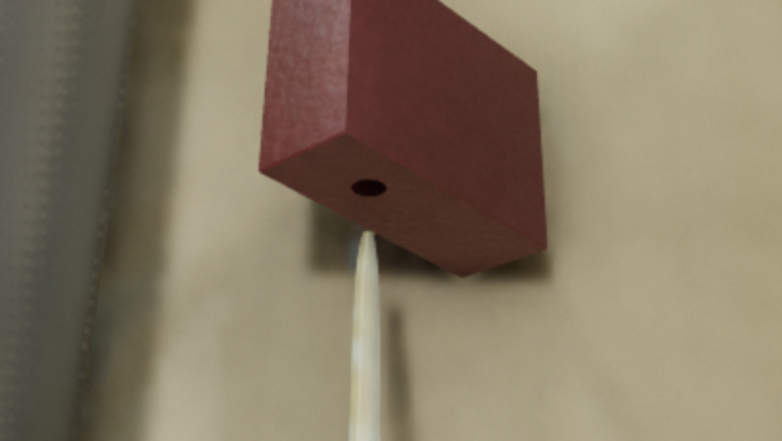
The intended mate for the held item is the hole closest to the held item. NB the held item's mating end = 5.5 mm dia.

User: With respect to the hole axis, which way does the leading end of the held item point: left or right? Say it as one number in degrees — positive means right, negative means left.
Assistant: 0

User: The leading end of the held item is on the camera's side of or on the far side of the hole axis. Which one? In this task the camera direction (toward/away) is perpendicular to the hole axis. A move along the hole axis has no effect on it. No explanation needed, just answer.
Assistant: far side

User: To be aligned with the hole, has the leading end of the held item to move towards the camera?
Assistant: yes

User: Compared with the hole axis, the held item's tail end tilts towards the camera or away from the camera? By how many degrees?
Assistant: towards, 23 degrees

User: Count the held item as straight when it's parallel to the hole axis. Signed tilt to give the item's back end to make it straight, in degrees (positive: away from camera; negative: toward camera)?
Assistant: +23°

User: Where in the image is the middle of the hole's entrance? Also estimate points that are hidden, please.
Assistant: (368, 188)

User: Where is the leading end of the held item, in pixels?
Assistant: (367, 233)

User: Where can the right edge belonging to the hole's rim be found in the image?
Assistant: (386, 188)

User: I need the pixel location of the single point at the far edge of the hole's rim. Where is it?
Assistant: (368, 196)

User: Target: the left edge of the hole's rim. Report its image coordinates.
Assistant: (351, 187)

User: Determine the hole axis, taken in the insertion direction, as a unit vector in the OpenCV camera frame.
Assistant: [0.05, -0.86, 0.51]

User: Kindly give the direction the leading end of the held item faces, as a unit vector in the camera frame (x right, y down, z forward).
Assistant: [0.06, -0.59, 0.80]

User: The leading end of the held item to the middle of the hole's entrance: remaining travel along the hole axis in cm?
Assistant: 0.7 cm

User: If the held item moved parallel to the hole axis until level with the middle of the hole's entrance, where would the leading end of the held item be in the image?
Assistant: (368, 205)

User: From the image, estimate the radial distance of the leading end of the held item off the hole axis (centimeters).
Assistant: 0.9 cm
